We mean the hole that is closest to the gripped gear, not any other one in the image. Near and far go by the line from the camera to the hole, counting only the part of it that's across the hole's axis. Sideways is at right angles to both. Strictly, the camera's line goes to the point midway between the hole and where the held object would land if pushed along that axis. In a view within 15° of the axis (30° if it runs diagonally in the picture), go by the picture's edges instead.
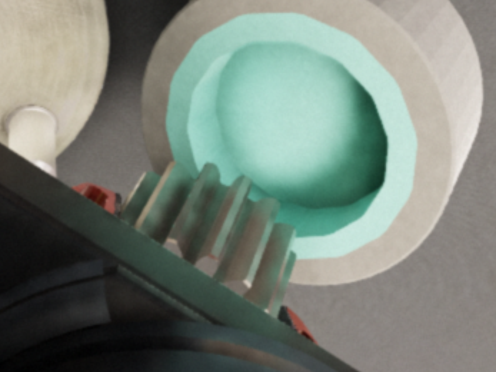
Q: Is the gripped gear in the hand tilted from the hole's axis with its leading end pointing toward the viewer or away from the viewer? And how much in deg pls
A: 5.3 degrees toward
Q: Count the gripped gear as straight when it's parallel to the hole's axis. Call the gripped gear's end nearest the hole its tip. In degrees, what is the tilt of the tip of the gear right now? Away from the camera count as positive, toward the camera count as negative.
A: -5.3°
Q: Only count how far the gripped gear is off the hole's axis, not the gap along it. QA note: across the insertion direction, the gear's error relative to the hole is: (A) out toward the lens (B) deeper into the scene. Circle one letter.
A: B
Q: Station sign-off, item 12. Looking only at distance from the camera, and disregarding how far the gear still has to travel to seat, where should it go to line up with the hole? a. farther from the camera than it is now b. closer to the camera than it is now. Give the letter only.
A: b
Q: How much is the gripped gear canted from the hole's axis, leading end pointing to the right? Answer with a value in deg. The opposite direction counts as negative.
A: -13.5
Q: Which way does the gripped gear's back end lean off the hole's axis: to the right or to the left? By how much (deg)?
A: 13.5 degrees right
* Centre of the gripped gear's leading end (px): (210, 230)
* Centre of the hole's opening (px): (281, 144)
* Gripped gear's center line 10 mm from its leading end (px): (197, 259)
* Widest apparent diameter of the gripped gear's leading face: 177 px
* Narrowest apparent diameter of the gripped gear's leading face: 120 px
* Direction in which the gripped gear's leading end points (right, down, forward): [0.32, -0.65, 0.69]
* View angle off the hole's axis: 32.0 degrees
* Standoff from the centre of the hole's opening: 9.7 mm
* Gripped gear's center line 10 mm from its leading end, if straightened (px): (191, 251)
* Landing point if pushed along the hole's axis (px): (227, 211)
